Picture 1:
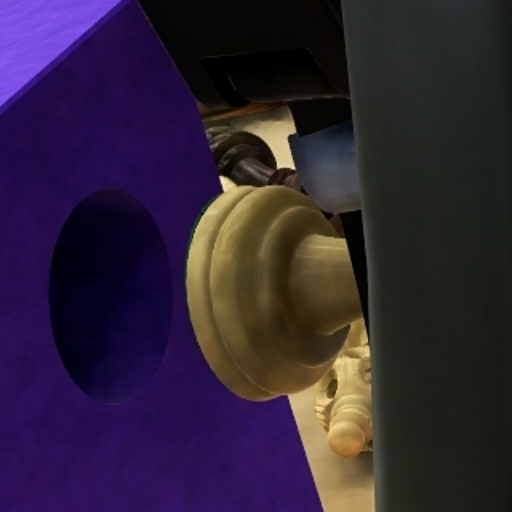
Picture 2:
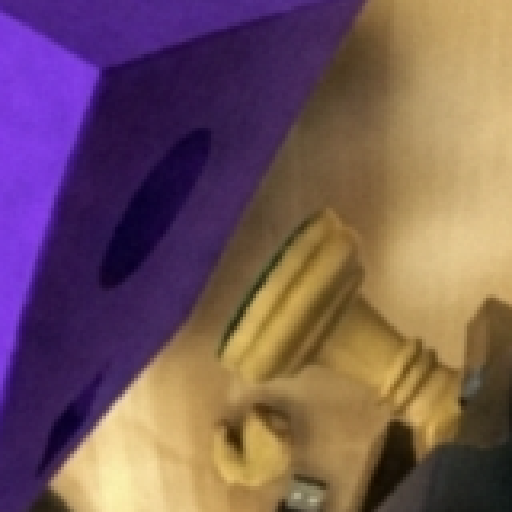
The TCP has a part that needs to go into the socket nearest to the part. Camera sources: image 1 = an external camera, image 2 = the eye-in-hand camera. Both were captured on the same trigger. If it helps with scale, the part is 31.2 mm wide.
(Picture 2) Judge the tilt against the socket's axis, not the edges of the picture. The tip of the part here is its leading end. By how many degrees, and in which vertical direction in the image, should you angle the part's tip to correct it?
2° down

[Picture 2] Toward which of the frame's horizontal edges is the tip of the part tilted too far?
Toward the top edge

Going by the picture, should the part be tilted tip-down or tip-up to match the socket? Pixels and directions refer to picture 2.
tip-down

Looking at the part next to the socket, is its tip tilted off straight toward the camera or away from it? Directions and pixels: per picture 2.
Its tip is tilted off away from the camera.

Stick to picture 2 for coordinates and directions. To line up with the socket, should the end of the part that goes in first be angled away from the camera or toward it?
toward

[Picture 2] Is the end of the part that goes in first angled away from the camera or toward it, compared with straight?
away
